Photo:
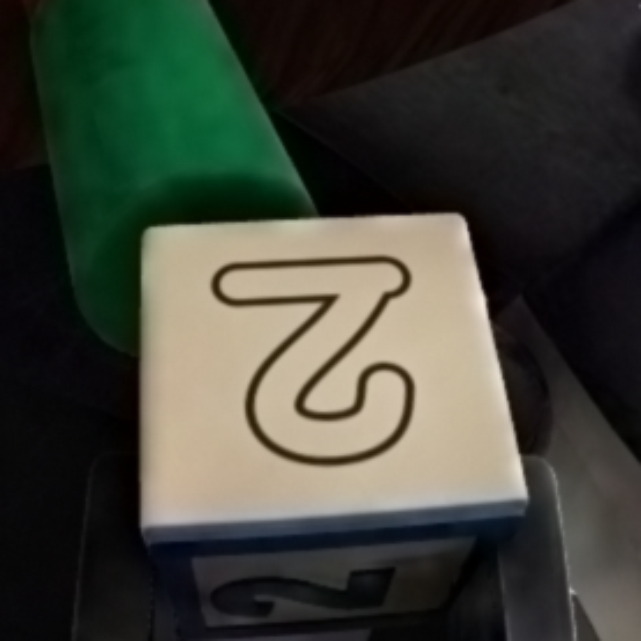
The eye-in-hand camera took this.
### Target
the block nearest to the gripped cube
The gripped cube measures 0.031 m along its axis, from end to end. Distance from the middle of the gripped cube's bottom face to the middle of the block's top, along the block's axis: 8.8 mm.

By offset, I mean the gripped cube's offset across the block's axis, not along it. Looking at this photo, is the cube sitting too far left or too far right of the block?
It's sitting too far right.
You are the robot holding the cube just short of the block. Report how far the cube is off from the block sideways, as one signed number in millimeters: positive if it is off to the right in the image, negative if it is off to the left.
+8.3 mm
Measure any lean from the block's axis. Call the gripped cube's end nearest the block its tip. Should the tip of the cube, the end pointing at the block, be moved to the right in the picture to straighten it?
No
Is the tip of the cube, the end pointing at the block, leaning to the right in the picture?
Yes
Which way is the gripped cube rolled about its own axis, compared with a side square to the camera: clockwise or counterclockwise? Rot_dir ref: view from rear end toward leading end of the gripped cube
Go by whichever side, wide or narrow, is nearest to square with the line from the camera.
Clockwise
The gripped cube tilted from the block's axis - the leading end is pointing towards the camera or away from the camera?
Towards
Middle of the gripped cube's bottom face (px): (300, 308)
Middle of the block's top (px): (204, 275)
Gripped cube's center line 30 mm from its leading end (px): (328, 579)
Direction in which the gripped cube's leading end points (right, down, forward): [-0.10, -0.82, 0.57]
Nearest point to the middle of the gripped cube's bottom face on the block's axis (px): (223, 329)
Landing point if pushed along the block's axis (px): (276, 256)
